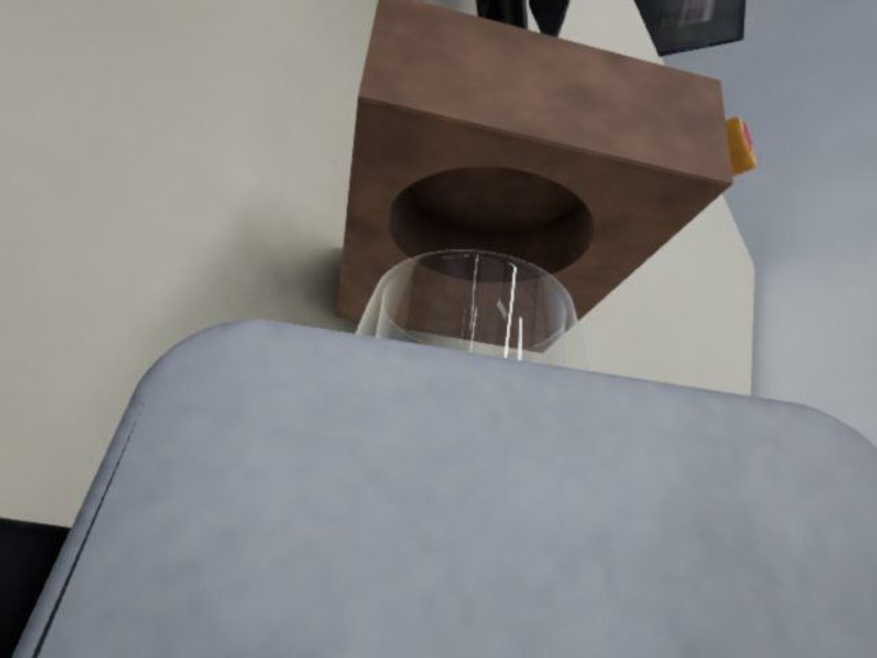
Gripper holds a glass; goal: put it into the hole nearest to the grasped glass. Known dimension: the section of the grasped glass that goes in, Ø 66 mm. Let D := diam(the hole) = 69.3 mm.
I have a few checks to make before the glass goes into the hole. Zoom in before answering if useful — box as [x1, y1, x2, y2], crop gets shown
[290, 40, 680, 430]
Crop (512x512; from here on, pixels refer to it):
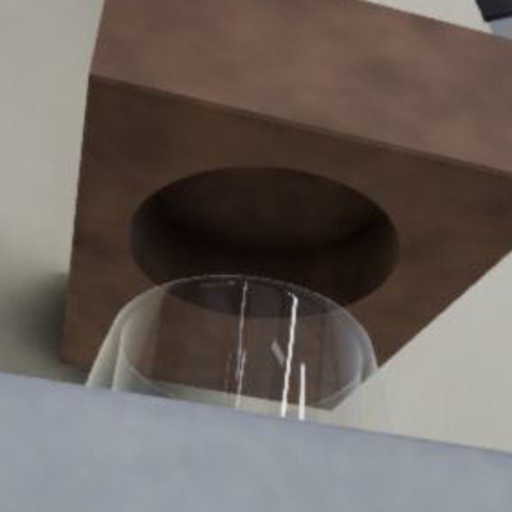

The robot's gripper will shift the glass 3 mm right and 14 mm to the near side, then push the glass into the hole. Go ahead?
Not yet. That move goes the wrong way. Tilt the glass's rear end 6.3° to the far side, pivoting on its leading end. Shift the glass 3 mm right and 14 mm to the far side. Then slide it straight in.

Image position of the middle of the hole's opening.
(260, 254)

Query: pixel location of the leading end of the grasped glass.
(239, 353)

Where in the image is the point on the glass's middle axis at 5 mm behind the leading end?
(237, 372)

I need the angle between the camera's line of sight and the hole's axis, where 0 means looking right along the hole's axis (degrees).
57.0°

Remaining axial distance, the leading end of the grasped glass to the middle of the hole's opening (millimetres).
35 mm

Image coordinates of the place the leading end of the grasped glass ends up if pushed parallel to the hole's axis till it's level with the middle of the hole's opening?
(251, 222)
